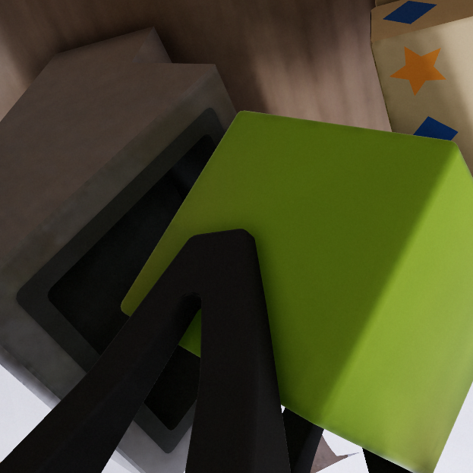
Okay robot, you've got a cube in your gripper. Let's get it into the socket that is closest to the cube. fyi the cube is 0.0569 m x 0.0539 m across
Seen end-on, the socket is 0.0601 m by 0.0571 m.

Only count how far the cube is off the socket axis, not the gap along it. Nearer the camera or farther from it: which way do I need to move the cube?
Nearer the camera.
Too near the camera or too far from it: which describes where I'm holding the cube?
Too far from it.
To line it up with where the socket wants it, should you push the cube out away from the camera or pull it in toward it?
Pull in
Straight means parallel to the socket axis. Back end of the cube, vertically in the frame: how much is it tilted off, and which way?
3.9°, down
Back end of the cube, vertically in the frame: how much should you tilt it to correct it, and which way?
3.9°, up
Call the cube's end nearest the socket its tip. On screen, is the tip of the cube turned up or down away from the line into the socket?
up
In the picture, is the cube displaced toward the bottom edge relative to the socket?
No
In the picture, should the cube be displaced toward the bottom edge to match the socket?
Yes
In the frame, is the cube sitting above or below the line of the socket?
Above
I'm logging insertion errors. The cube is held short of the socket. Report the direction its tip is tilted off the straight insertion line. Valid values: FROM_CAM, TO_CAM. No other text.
FROM_CAM
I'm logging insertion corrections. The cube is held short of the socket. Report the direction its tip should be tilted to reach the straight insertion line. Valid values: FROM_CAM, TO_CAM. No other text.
TO_CAM
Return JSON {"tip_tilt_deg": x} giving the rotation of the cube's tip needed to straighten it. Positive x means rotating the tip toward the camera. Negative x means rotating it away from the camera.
{"tip_tilt_deg": 3.2}
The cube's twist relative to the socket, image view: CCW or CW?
CCW
